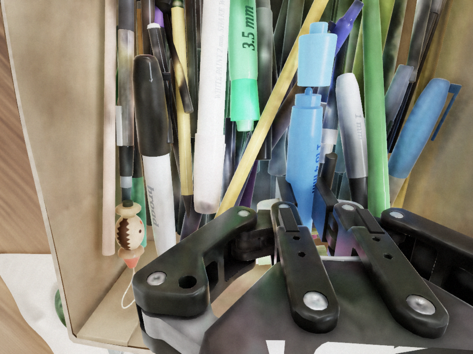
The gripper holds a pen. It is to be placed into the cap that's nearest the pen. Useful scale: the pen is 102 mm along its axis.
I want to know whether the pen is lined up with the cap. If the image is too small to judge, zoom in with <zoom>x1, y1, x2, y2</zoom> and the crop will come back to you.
<zoom>250, 60, 380, 190</zoom>
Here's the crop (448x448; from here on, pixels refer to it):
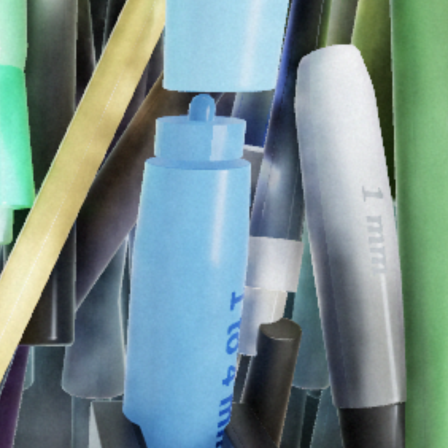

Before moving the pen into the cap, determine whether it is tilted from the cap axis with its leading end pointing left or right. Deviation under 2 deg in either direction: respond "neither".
neither

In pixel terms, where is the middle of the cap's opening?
[218, 88]

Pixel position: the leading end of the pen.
[203, 93]

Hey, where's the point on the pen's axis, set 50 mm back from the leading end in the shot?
[177, 408]

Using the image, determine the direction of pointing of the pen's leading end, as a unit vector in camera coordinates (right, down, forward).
[-0.01, -0.92, -0.38]

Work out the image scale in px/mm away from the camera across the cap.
0.5

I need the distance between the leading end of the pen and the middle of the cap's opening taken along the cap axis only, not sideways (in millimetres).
0.8 mm

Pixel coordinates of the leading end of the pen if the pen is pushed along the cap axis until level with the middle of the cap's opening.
[203, 88]

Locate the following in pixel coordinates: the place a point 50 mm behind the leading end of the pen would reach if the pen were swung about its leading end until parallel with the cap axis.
[178, 409]
